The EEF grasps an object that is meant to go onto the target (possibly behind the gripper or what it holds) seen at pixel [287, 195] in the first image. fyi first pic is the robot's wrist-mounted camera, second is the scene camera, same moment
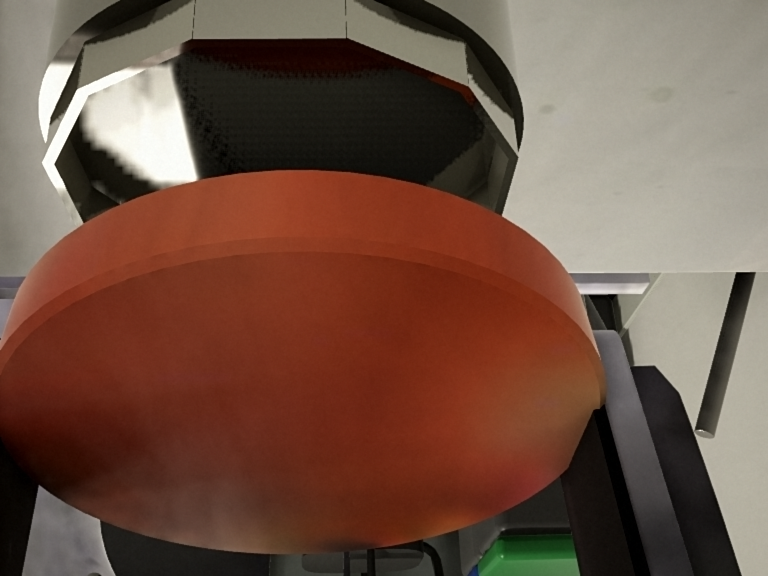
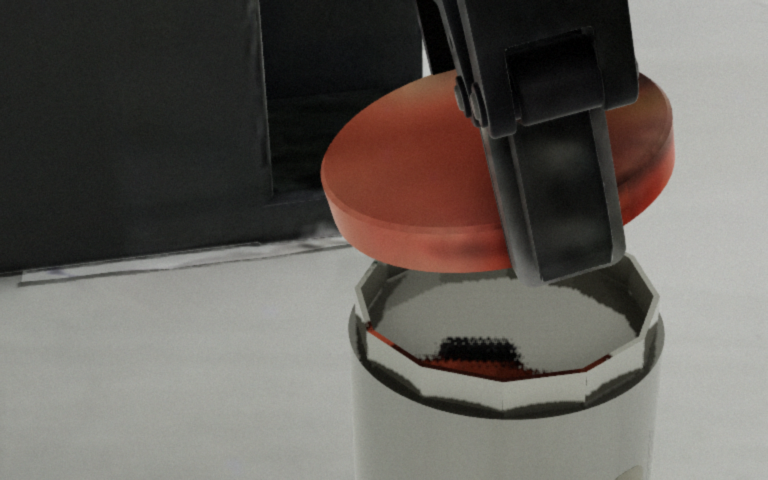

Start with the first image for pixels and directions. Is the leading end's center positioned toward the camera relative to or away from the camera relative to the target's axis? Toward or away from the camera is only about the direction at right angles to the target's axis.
toward
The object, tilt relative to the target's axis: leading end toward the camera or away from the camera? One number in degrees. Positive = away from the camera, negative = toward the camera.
11
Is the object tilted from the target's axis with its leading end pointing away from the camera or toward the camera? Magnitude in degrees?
11 degrees away
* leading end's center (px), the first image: (305, 372)
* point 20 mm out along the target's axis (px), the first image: (285, 315)
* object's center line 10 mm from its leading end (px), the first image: (305, 437)
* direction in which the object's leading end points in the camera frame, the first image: [-0.05, -0.79, 0.62]
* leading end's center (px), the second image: (500, 174)
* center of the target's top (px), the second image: (505, 291)
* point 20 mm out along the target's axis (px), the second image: (507, 215)
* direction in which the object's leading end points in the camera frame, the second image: [0.22, 0.83, 0.51]
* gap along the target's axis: 29.0 mm
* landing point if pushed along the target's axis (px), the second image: (498, 285)
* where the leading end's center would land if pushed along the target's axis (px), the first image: (306, 191)
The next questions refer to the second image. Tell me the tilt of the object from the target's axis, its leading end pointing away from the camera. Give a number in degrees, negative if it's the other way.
2
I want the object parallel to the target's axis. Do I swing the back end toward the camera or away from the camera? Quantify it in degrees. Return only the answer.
2 degrees away
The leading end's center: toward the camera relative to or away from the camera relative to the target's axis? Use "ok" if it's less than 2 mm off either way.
away
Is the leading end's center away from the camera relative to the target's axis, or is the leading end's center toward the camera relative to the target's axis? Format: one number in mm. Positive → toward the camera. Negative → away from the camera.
-2.5
